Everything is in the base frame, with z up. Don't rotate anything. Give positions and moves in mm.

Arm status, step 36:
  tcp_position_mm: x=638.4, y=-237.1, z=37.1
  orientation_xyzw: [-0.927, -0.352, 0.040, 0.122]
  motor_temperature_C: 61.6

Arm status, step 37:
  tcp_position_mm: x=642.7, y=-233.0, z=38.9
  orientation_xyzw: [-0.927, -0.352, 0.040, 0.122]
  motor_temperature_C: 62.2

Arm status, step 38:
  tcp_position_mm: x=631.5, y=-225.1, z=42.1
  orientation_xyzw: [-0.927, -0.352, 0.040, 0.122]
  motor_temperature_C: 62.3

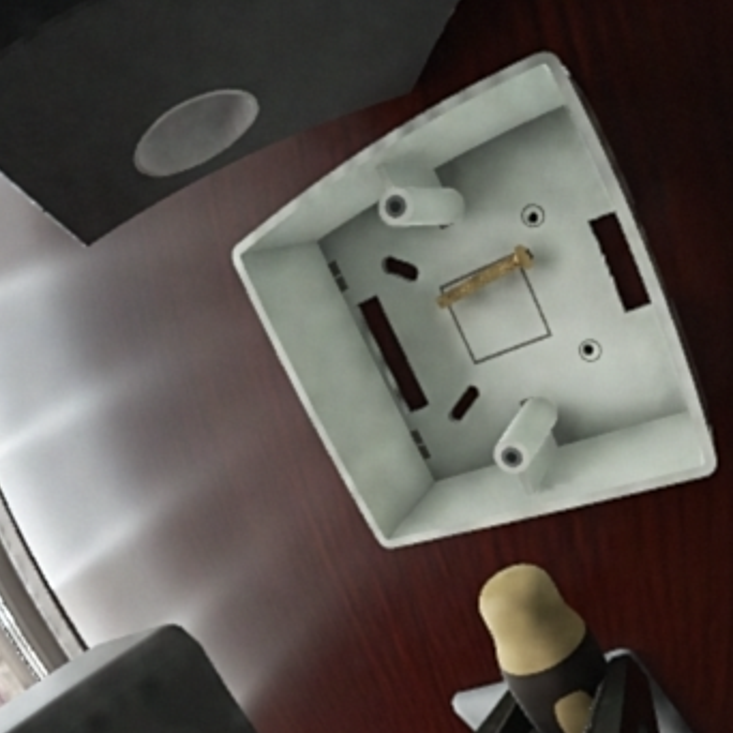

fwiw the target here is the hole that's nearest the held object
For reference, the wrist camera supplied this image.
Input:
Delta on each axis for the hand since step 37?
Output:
x=-11.2, y=7.9, z=3.2

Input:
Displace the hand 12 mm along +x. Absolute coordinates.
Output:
x=643.5, y=-225.1, z=42.1
